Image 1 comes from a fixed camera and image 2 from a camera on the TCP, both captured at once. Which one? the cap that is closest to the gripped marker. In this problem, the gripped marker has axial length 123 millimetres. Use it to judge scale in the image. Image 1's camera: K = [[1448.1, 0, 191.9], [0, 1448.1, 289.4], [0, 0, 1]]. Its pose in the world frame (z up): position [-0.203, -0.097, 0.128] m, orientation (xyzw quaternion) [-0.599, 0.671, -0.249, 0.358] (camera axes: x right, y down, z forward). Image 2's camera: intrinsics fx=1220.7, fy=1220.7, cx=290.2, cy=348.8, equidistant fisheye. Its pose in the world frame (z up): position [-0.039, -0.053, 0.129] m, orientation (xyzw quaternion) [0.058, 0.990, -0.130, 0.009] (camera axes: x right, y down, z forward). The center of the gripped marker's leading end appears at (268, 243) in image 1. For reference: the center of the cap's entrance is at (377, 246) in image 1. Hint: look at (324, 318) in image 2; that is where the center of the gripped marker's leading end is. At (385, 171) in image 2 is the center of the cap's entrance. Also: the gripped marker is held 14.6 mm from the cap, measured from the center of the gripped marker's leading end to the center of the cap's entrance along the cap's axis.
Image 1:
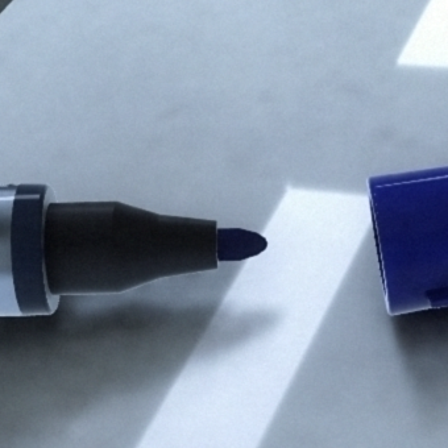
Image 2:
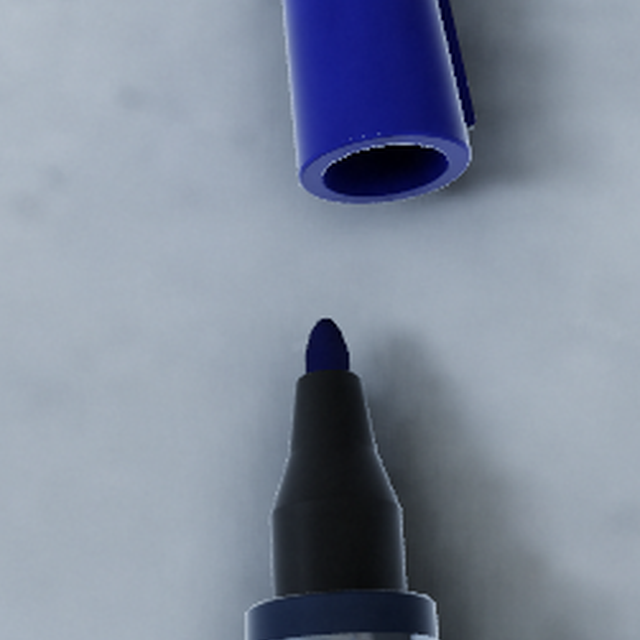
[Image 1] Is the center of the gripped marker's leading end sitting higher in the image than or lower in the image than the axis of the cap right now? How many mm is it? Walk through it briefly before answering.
Leading end at (268, 243), cap at (377, 246)
Gap along the axis ≈ 14.6 mm
Pushed straight in, it lands at (372, 226)
Its miss has a component of 20.5 px up in the image
Scale that way ≈ 7.4 px/mm
Offset = 20.5 / 7.4 = 2.8 mm
=> 2.8 mm higher

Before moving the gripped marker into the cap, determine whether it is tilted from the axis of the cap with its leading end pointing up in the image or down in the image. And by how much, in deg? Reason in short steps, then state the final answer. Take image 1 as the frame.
Leading end at (268, 243)
30 mm back along its center line: (54, 248)
If it were straight, that would be at (57, 278)
The difference has a component of 29.3 px up in the image
At about 7.11 px/mm, that's 29.3 / 7.11 = 4.1 mm
Its back end leans asin(4.1 / 30) = 8° that way, so its leading end points down in the image
=> 8 degrees down

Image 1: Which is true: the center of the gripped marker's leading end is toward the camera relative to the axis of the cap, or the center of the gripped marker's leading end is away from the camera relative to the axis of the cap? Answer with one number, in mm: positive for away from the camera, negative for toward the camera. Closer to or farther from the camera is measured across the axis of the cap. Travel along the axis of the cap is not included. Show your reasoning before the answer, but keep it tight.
Image 1: leading end at (268, 243), cap at (377, 246)
Image 2: leading end at (324, 318), cap at (385, 171)
Let g be the gap along the axis, d the offset away from image 1's camera, and s the offset downward in image 1
s ≈ -2.8 mm
In image 1 it looks 14.9 mm out along the axis: 1.0 g + 0.04 d = 14.9
In image 2 it looks -8.5 mm across the axis (right is positive): -0.85 d + 0.53 s = -8.5
Solving: g = 14.6 mm, d = 8.3 mm
=> 8.3
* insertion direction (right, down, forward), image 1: [0.98, -0.16, -0.09]
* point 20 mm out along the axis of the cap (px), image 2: (412, 352)
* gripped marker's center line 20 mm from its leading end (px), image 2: (335, 504)
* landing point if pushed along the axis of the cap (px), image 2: (308, 190)
